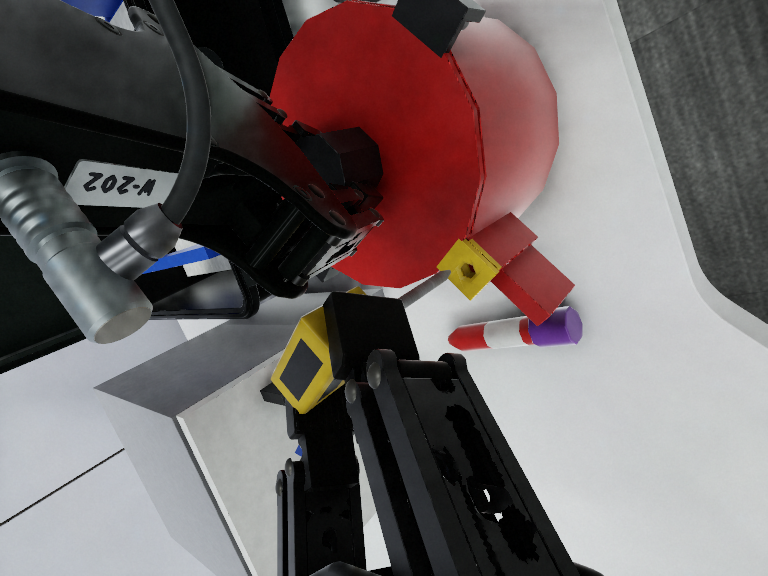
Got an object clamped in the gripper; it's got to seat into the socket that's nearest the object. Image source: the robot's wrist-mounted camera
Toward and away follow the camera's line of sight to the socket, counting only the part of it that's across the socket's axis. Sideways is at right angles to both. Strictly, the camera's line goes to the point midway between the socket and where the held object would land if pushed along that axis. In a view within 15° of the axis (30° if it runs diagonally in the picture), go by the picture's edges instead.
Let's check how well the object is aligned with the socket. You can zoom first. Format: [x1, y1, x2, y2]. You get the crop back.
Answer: [400, 200, 500, 300]
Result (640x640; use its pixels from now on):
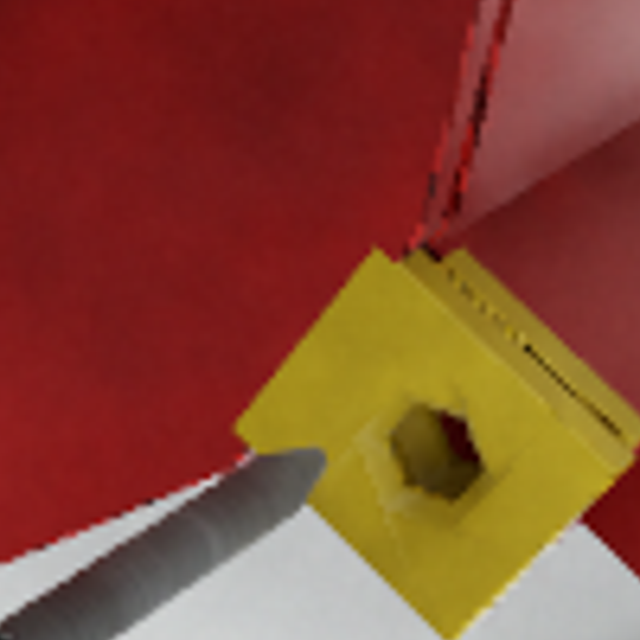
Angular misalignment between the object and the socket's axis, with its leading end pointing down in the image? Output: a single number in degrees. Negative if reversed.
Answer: +1
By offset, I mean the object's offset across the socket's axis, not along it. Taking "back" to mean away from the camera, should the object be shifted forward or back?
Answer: back
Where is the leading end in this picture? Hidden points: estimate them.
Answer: (318, 457)
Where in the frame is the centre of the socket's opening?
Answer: (424, 461)
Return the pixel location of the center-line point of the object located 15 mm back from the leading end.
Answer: (175, 552)
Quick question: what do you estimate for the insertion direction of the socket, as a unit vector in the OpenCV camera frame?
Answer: [0.61, -0.38, 0.69]
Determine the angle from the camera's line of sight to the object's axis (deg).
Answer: 37
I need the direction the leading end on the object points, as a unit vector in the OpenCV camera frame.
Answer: [0.61, -0.36, 0.71]
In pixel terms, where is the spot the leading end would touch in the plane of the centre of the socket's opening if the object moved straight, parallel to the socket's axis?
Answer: (438, 374)
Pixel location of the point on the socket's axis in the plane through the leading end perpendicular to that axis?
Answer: (305, 547)
